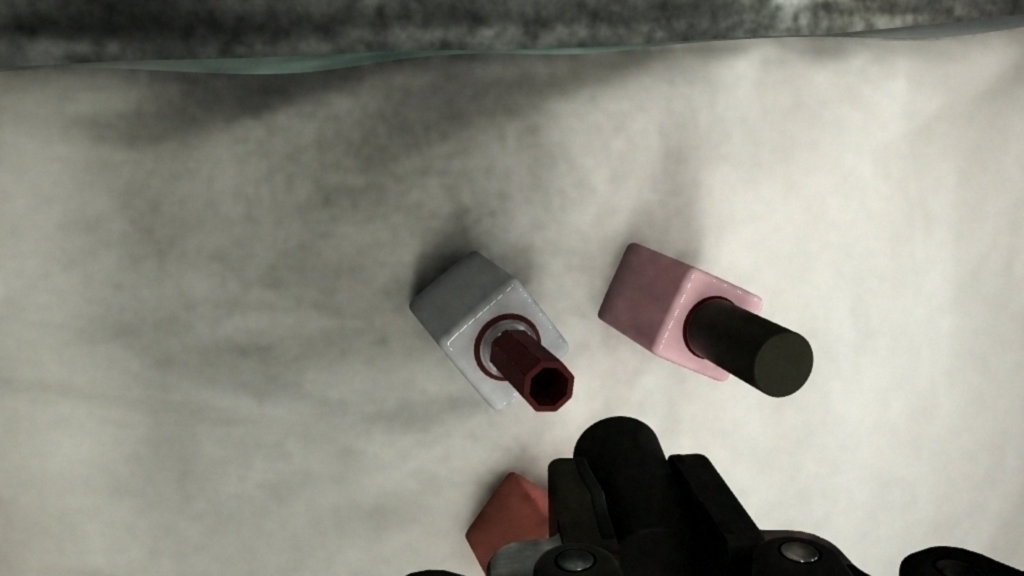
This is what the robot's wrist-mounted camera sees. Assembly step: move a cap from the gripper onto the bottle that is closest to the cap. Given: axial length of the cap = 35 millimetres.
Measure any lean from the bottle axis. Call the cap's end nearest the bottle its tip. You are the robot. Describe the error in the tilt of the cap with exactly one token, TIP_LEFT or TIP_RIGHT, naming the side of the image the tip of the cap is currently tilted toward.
TIP_RIGHT
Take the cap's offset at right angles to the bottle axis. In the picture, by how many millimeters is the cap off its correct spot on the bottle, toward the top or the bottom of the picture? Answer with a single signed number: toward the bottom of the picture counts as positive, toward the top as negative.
+1.5 mm
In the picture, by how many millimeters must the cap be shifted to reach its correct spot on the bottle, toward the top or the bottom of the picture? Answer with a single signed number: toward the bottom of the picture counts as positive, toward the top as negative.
-1.5 mm
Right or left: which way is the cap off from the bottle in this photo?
It's off to the right.
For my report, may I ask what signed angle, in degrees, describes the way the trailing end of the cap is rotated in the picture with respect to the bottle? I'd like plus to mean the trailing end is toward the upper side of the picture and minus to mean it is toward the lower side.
-9°
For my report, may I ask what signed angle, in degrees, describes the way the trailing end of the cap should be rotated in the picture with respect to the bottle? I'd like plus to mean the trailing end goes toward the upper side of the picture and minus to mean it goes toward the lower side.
+9°
